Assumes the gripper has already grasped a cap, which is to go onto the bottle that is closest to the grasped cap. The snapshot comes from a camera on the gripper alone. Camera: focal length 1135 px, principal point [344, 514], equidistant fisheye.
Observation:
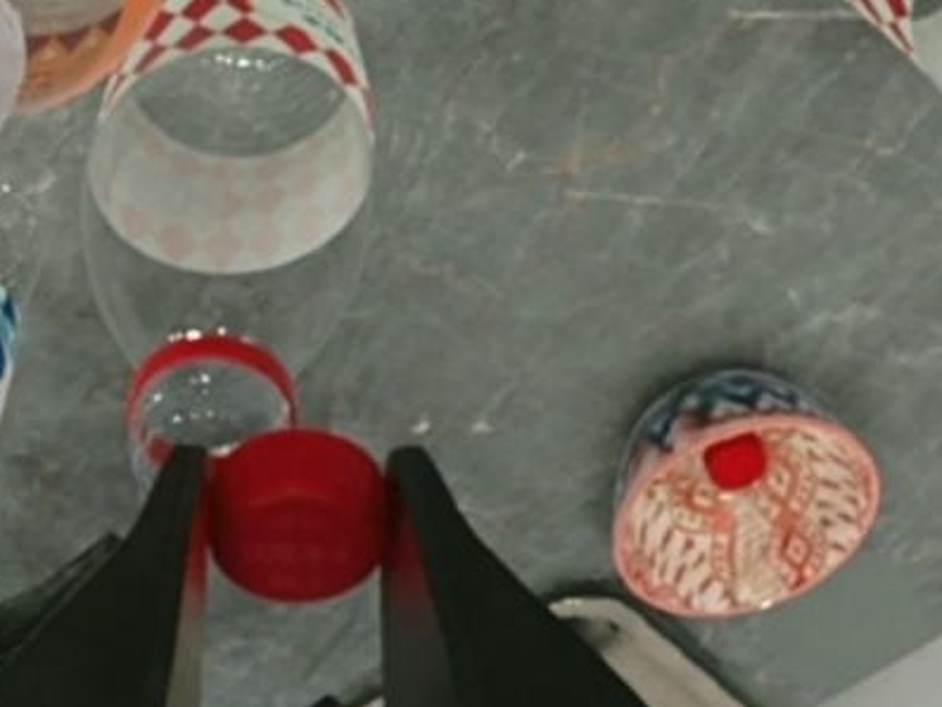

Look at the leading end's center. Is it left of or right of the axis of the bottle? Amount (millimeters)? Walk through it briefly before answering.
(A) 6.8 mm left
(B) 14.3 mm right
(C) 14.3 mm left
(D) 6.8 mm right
Leading end at [297, 494], bottle at [208, 470]
Gap along the axis ≈ 1.1 mm
Pushed straight on, it lands at [297, 489]
Its miss has a component of 89.2 px right
Scale that way ≈ 6.23 px/mm
Offset = 89.2 / 6.23 = 14.3 mm
Answer: B

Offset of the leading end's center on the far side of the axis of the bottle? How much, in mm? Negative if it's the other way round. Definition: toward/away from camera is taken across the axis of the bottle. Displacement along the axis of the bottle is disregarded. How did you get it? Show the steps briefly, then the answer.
Leading end at [297, 494], bottle at [208, 470]
Gap along the axis ≈ 1.1 mm
Pushed straight on, it lands at [297, 489]
Its miss has a component of 17.1 px farther from the camera
Scale that way ≈ 4.45 px/mm
Offset = 17.1 / 4.45 = 3.8 mm
Answer: 3.8
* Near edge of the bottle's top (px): [207, 412]
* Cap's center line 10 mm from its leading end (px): [297, 540]
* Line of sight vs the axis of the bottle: 44°
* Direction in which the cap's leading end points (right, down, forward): [-0.03, -0.72, 0.69]
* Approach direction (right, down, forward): [-0.04, -0.72, 0.69]
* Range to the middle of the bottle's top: 18.1 cm
